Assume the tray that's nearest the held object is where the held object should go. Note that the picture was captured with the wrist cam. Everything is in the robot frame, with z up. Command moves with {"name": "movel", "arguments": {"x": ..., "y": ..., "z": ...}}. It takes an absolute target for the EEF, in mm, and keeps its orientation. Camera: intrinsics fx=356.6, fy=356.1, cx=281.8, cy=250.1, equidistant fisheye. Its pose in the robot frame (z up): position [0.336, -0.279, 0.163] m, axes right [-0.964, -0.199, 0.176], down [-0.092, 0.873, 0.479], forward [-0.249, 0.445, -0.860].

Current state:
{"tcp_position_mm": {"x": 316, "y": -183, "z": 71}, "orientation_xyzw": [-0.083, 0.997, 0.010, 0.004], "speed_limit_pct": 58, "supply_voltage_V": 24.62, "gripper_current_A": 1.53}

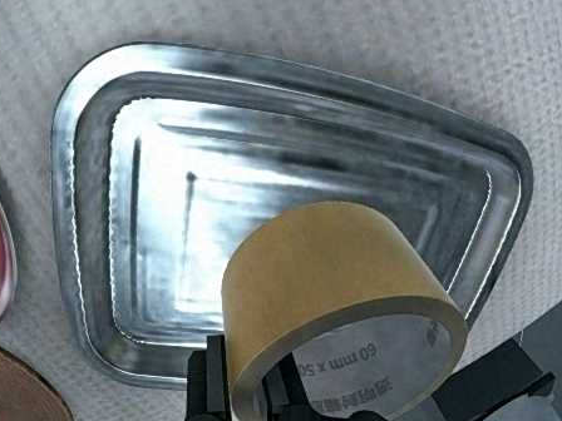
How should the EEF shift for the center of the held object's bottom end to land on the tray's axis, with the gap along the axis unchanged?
{"name": "movel", "arguments": {"x": 313, "y": -183, "z": 71}}
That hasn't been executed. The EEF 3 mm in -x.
{"name": "movel", "arguments": {"x": 313, "y": -183, "z": 71}}
